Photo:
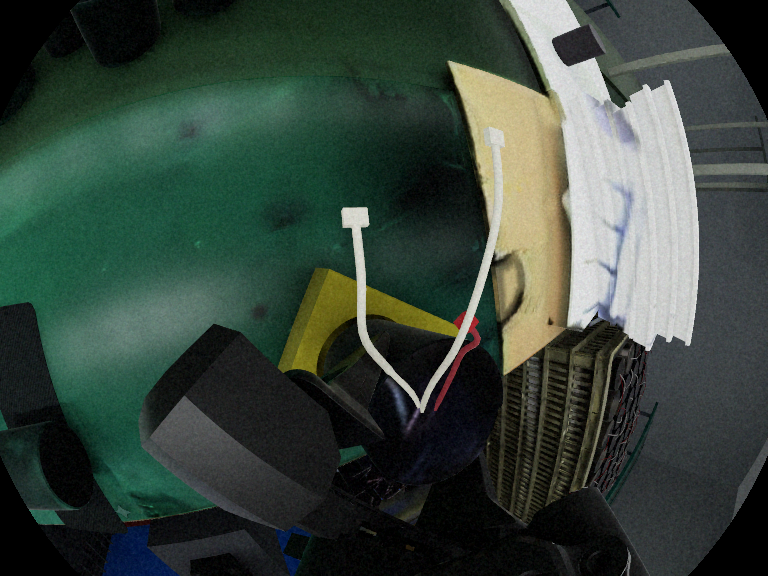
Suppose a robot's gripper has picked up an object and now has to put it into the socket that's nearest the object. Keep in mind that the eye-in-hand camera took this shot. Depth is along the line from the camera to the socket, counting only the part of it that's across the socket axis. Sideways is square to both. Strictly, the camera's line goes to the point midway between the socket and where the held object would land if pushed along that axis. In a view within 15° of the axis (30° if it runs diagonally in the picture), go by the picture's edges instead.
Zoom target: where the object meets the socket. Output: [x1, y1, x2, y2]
[200, 210, 550, 560]
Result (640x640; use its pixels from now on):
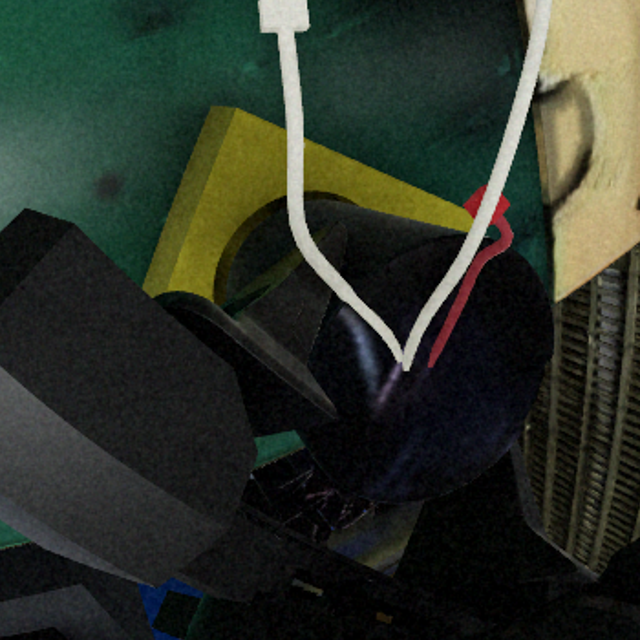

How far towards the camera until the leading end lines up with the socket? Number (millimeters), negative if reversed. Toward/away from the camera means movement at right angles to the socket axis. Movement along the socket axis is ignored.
0.1

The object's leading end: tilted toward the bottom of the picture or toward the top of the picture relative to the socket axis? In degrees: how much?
0°

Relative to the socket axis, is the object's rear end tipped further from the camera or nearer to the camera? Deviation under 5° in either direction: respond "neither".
Nearer

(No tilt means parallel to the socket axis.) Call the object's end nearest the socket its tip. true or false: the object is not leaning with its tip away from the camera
false

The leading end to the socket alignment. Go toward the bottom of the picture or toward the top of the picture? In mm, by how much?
Down, 0.6 mm
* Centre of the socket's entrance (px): (306, 285)
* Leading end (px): (315, 290)
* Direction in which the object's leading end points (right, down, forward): [-0.37, 0.02, 0.93]
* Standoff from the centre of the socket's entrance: 7.8 mm
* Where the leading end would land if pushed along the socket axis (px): (307, 284)
